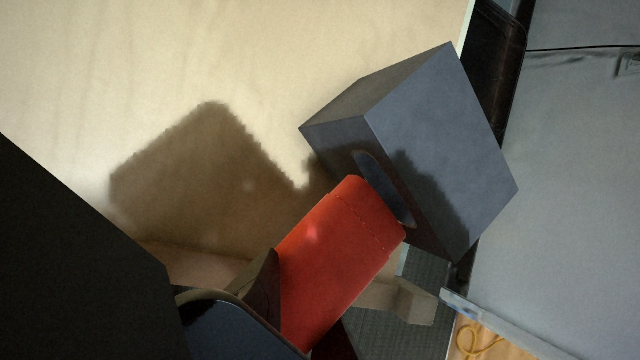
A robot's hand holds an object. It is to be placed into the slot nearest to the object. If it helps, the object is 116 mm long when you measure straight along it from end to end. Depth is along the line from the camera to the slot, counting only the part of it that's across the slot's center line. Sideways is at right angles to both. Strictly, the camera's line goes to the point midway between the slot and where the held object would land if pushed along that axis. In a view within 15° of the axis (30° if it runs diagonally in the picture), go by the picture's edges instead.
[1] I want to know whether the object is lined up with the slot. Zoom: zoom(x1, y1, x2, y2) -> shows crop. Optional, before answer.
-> zoom(200, 100, 460, 360)
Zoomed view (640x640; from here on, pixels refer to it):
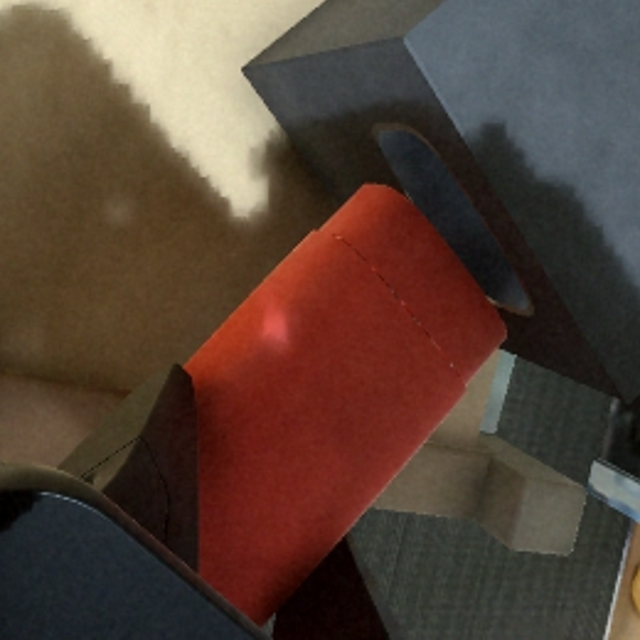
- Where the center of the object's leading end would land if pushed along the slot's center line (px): (456, 242)
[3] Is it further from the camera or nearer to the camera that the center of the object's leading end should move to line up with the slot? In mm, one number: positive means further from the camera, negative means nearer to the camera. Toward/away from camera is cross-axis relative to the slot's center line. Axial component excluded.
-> -5.9
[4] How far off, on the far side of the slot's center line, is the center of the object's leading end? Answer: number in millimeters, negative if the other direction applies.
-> 5.9
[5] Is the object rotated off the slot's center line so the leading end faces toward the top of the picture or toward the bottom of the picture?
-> Up
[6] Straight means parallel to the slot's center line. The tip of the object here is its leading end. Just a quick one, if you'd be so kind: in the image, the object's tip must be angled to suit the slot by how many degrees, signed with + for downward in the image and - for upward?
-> +3°
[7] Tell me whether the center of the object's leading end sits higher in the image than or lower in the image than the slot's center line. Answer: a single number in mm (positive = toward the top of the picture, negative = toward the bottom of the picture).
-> -3.1
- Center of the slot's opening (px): (452, 222)
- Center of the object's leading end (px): (437, 260)
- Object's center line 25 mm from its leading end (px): (349, 357)
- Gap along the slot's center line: 5.4 mm
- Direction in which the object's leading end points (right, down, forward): [0.69, -0.68, 0.26]
